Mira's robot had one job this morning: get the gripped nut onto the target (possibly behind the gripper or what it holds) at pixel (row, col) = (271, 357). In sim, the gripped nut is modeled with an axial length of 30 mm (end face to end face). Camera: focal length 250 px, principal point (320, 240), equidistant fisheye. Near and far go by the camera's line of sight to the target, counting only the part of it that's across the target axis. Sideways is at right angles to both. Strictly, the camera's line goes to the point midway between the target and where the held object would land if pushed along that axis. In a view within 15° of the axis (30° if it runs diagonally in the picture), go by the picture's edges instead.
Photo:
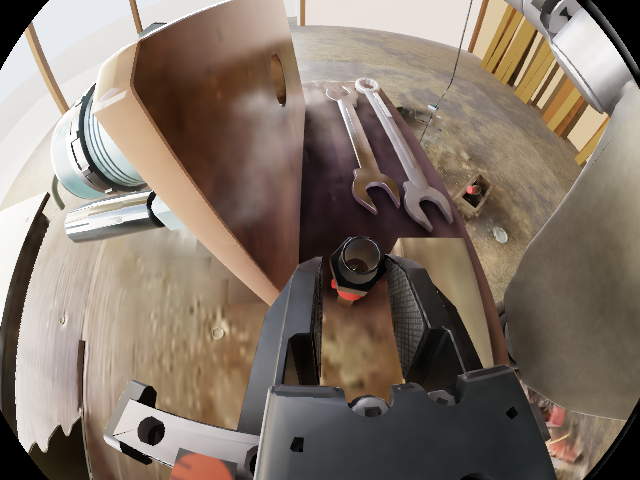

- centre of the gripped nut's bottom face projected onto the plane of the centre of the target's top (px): (352, 279)
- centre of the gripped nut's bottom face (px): (355, 271)
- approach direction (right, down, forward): [-0.03, 0.51, 0.86]
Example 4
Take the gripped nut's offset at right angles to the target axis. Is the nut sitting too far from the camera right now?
No
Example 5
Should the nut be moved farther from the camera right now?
Yes
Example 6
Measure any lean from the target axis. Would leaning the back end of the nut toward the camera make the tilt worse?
Yes
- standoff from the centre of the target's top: 10.3 mm
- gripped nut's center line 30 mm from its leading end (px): (362, 254)
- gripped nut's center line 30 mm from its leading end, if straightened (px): (368, 239)
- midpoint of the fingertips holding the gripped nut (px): (357, 251)
